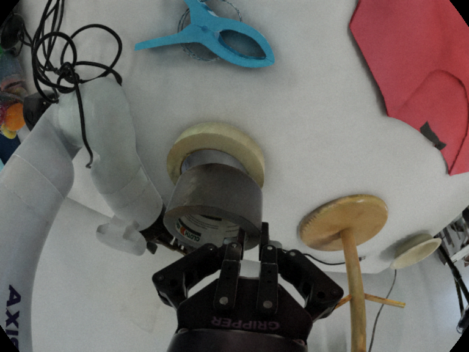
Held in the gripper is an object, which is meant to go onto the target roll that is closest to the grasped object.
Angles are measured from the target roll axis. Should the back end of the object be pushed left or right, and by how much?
Left, 2°
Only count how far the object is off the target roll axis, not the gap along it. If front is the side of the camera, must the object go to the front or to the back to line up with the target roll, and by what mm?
To the front, 14.1 mm.
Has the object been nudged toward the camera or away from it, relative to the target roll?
Away from it
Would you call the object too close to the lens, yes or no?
No
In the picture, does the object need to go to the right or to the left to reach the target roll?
It needs to go to the left.
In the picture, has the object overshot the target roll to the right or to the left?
It has overshot to the right.
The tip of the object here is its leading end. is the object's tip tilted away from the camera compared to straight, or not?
no
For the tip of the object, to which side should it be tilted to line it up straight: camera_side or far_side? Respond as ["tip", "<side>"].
["tip", "far_side"]
